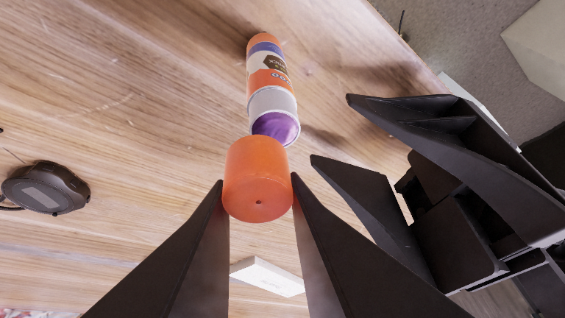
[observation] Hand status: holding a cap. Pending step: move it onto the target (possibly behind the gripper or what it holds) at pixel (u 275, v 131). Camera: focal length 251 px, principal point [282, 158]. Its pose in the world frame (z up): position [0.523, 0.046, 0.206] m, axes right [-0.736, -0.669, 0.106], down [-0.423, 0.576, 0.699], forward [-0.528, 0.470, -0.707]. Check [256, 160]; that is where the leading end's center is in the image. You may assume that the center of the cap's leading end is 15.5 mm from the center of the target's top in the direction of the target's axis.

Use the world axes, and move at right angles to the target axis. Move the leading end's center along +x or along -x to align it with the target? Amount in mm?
5.0 mm -x
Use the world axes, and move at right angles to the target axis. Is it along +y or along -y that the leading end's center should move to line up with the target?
-y
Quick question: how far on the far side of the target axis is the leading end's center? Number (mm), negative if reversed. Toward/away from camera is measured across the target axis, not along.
2.8
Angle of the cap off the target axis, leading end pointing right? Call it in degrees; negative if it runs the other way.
0
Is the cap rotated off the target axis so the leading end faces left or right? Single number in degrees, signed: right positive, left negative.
0
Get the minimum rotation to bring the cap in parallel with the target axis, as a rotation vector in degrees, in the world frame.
[-5, -4, 0]
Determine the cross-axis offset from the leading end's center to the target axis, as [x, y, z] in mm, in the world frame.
[-5.0, -8.6, 0.0]
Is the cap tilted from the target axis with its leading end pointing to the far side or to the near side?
Far side
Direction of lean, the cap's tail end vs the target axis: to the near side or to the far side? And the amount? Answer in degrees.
6° to the near side
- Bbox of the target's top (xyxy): [249, 109, 300, 150]
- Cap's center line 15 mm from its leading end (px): [257, 183]
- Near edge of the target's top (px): [274, 109]
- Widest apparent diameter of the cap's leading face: 62 px
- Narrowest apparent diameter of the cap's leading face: 48 px
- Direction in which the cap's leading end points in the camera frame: [-0.10, -0.62, 0.78]
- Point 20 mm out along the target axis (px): [279, 161]
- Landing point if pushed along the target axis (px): [255, 137]
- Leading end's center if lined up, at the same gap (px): [278, 153]
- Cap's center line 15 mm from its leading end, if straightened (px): [258, 186]
